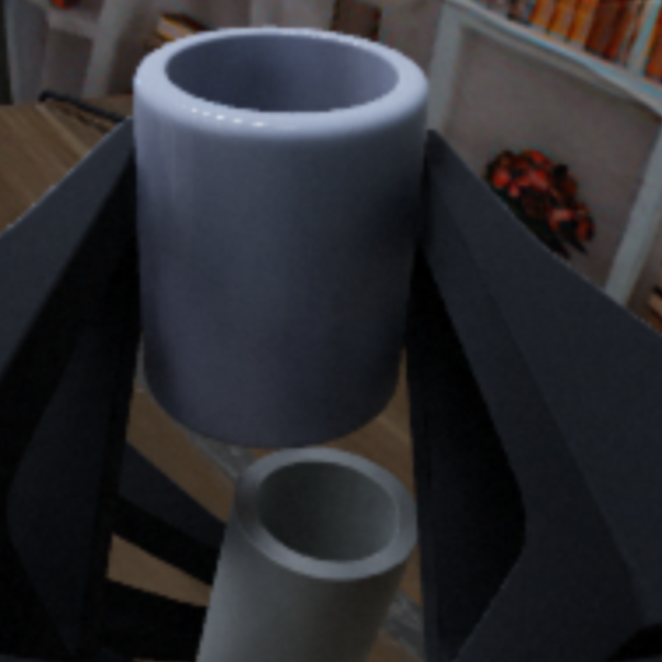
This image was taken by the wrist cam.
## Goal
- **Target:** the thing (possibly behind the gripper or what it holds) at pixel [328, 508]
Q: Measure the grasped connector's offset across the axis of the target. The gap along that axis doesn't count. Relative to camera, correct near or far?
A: Near

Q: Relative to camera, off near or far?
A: Far

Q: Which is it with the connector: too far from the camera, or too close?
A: Too far from the camera, 5.3 mm.

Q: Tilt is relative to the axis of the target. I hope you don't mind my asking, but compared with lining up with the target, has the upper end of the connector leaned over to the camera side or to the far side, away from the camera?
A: Camera side

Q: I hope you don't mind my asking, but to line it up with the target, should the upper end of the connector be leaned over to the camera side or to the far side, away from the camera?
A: Far side

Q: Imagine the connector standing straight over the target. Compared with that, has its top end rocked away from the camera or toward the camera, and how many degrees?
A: Toward the camera, 2 degrees.

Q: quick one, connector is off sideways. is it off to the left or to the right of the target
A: to the left

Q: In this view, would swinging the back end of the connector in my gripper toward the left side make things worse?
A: Yes

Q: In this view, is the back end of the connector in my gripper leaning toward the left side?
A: Yes
